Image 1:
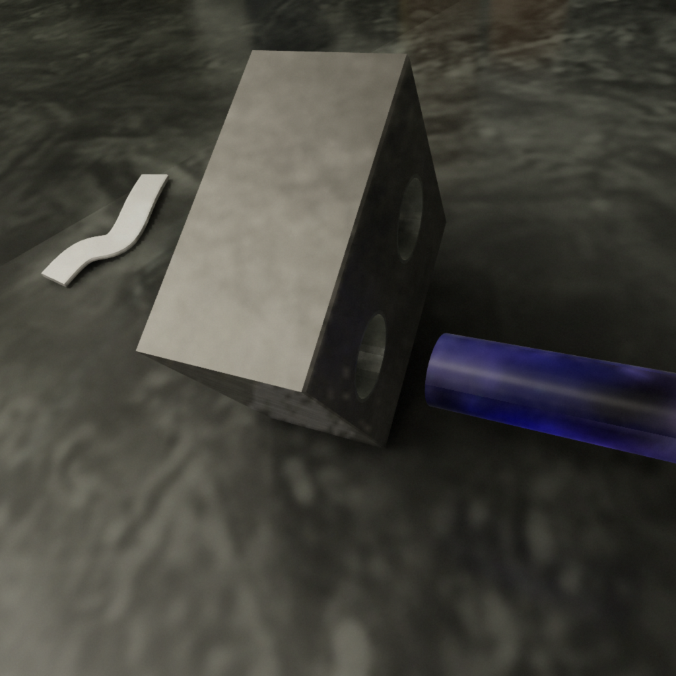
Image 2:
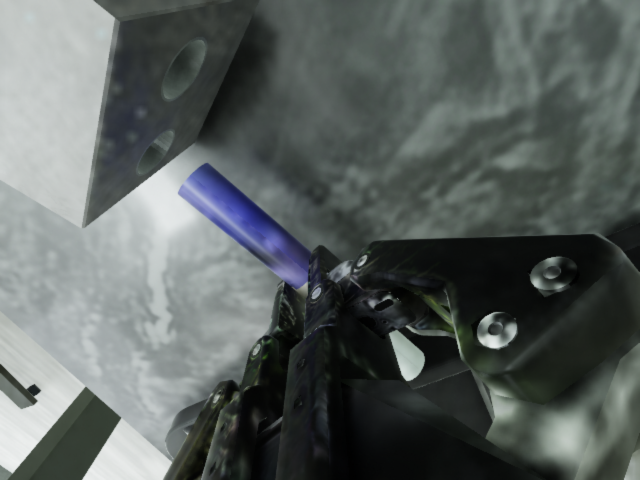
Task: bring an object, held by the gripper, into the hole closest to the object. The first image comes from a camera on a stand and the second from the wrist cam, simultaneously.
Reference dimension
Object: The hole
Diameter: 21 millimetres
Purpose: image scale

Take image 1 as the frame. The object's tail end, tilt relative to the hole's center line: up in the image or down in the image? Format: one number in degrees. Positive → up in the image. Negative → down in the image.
+2

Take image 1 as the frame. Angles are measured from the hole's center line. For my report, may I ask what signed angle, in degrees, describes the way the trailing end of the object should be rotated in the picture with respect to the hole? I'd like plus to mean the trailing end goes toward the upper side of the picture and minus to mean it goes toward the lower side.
-2°

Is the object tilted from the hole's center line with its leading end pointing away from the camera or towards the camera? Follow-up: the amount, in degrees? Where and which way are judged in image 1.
away, 6°

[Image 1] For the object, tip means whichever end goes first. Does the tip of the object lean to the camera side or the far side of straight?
It leans to the far side, by 6°.
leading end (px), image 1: [436, 369]
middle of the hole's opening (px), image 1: [371, 356]
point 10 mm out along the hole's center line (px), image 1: [410, 365]
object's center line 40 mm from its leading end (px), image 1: [623, 403]
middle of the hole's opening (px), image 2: [156, 152]
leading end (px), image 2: [192, 178]
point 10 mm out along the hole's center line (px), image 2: [178, 168]
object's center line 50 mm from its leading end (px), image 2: [286, 254]
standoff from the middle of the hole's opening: 16 mm
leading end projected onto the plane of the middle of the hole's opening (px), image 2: [156, 152]
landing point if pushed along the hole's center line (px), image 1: [371, 355]
